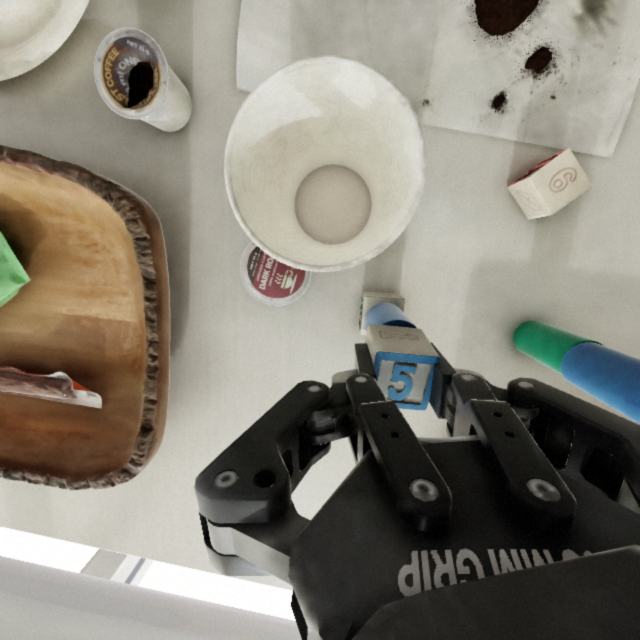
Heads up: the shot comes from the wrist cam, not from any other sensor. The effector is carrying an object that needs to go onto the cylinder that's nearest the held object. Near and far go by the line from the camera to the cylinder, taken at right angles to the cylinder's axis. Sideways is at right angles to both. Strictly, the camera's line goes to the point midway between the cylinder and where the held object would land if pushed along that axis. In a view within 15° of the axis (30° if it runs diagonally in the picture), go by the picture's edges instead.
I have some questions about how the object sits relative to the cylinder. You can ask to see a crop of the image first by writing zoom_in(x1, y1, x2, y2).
zoom_in(330, 280, 450, 400)
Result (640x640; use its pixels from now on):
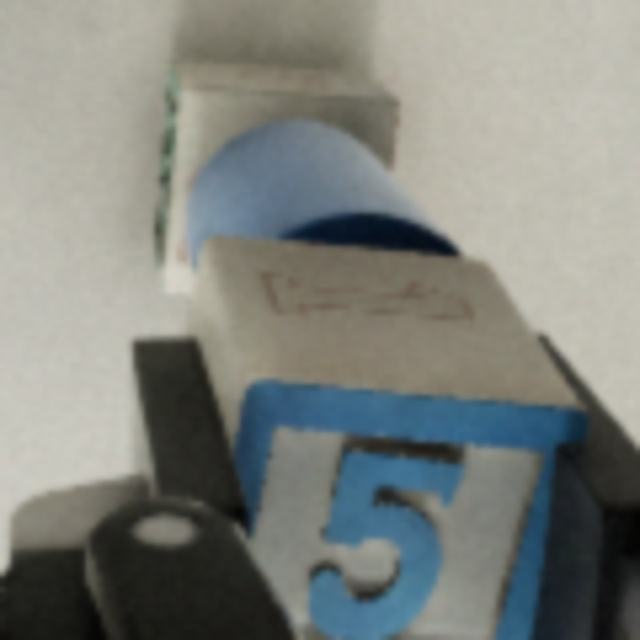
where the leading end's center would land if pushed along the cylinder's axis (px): (315, 363)
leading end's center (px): (322, 378)
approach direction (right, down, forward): [0.08, -0.21, 0.97]
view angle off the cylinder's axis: 19°
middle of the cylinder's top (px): (357, 349)
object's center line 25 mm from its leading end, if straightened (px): (360, 465)

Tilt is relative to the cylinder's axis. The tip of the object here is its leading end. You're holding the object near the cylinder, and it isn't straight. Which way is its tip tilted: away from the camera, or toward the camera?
toward

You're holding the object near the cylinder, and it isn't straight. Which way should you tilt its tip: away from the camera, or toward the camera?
away

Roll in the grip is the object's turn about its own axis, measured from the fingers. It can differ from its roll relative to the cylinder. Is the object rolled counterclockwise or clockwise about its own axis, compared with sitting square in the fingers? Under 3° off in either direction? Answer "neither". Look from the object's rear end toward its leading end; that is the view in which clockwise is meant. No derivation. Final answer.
clockwise
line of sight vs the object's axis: 30°
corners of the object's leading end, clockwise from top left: (202, 232), (495, 260), (433, 515), (159, 489)
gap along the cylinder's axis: 5 mm
